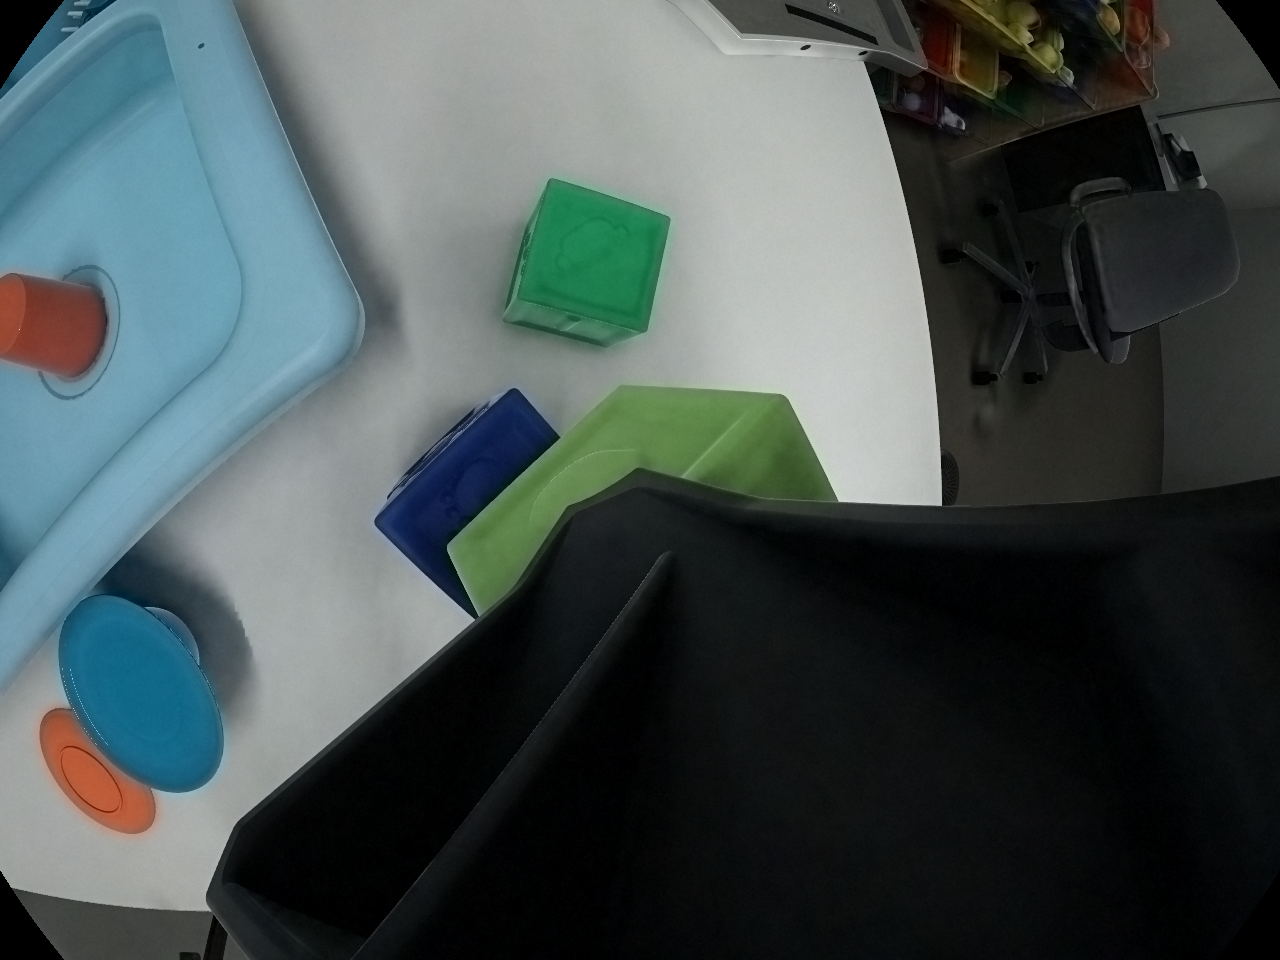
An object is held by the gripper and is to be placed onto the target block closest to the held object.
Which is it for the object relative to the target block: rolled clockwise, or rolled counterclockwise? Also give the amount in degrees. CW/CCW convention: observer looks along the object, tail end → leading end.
Clockwise, 1°
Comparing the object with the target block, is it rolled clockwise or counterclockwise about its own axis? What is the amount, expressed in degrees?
Clockwise, 1°
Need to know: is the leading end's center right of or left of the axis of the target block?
Right
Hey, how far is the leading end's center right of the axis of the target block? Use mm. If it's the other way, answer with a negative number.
19.7
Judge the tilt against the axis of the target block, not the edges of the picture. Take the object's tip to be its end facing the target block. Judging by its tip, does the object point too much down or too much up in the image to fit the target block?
up
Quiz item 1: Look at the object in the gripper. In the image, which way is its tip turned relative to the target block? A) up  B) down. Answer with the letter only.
A
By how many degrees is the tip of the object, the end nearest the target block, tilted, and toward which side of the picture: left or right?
7° to the left
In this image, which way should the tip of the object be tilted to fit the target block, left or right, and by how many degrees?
Right, 7 degrees
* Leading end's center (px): (604, 541)
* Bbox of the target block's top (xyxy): [370, 383, 638, 651]
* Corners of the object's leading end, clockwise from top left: (442, 545), (622, 379), (729, 535), (590, 679)
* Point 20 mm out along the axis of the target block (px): (520, 540)
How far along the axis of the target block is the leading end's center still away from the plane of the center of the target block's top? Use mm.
Can't tell exactly from nearly end-on: roughly 13 to 28 mm. A look from the side would help.
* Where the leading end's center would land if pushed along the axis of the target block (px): (578, 522)
